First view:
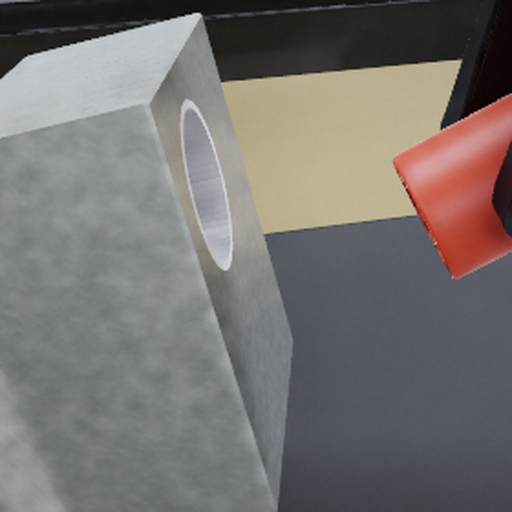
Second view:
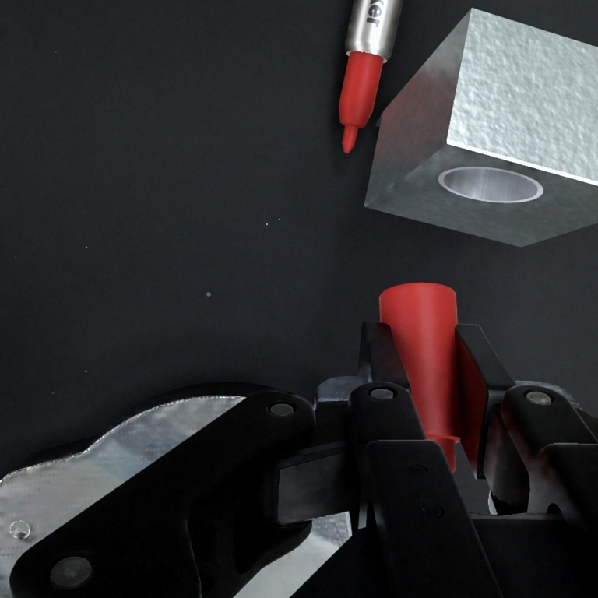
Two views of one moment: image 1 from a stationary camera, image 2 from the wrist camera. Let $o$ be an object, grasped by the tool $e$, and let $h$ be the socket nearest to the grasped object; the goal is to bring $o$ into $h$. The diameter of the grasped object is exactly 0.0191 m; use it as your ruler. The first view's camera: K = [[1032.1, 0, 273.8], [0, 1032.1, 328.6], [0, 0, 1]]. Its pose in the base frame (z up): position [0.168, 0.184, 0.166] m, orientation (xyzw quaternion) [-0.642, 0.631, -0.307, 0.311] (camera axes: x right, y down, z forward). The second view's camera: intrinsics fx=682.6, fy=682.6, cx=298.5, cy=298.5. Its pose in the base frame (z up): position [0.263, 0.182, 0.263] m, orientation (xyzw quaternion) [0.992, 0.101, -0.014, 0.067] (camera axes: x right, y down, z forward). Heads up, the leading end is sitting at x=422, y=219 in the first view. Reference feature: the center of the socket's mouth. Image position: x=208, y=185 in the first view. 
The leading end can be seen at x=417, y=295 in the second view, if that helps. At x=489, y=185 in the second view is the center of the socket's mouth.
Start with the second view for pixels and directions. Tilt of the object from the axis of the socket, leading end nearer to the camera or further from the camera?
Further
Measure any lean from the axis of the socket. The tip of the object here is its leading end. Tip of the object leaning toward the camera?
No
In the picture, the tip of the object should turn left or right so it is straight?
right
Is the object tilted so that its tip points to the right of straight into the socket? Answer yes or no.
no
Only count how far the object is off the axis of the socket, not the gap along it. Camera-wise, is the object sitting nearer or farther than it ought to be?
farther
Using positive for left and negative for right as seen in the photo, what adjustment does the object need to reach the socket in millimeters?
-13 mm
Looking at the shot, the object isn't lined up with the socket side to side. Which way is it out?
Left
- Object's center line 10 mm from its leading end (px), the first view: x=488, y=184
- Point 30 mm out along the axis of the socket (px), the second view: x=468, y=302
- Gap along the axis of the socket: 0.030 m
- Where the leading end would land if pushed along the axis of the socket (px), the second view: x=438, y=183
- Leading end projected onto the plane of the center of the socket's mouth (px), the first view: x=214, y=263
